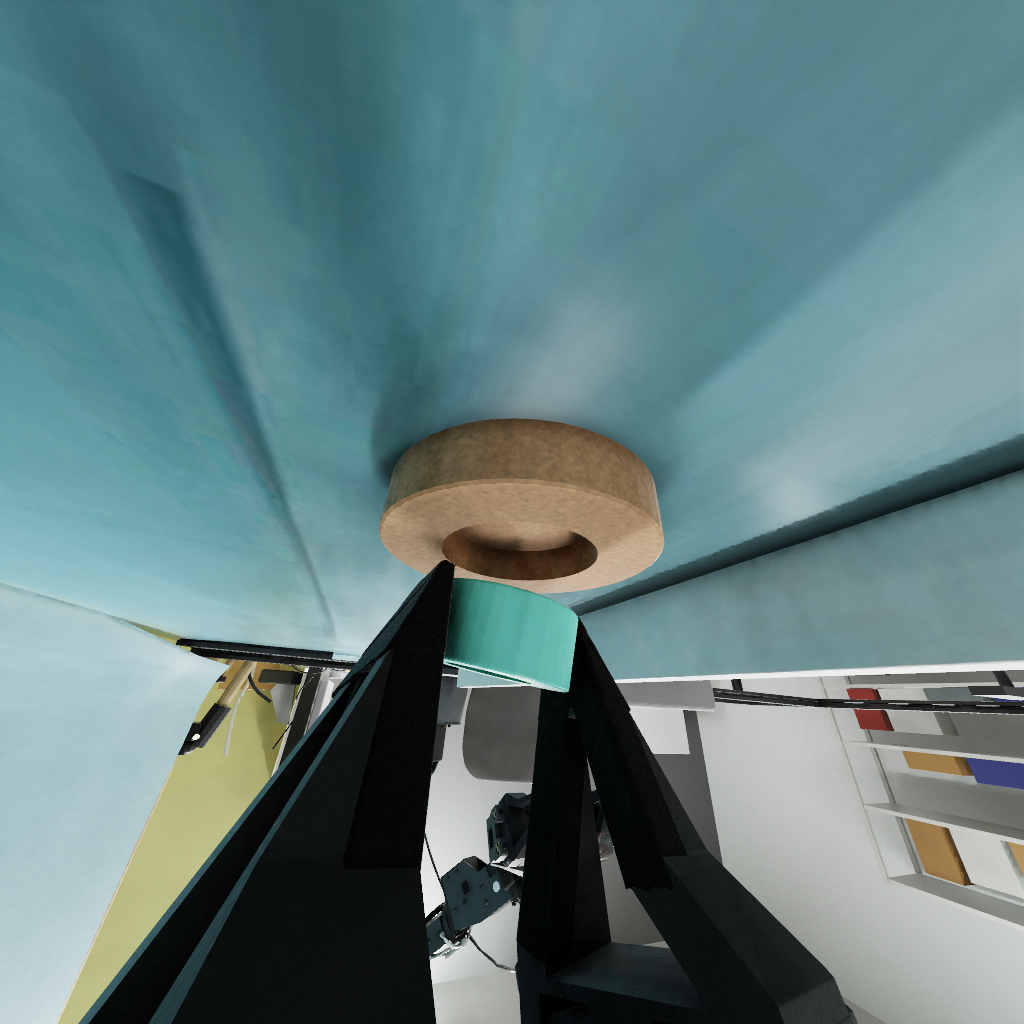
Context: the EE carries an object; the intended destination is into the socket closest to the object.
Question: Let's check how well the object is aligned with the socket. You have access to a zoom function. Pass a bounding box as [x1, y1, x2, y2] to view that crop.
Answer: [350, 440, 670, 760]
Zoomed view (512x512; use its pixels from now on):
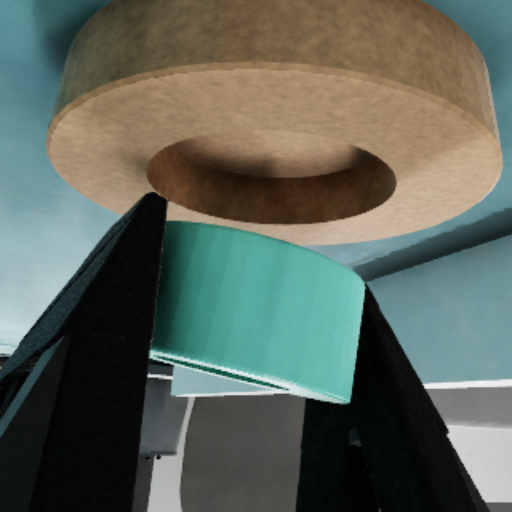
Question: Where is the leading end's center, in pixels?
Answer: [247, 262]
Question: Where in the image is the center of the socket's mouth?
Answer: [270, 186]
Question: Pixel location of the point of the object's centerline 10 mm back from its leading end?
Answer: [234, 318]
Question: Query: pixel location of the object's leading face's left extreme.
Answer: [135, 236]
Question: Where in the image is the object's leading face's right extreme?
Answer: [363, 288]
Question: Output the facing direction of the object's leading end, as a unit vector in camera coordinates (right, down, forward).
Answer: [0.22, -0.86, 0.45]
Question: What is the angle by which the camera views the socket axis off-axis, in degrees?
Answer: 69
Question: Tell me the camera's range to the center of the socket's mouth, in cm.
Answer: 10.6 cm
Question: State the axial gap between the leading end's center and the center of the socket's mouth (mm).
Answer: 13
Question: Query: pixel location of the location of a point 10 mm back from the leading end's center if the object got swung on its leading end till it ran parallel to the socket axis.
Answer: [244, 319]
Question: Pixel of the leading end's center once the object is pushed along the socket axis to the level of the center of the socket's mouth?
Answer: [252, 193]
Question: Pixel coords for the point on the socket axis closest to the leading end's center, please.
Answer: [266, 257]
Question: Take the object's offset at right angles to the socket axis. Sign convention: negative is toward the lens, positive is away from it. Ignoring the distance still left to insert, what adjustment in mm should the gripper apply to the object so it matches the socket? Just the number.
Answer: -4
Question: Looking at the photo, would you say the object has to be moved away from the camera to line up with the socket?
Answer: No
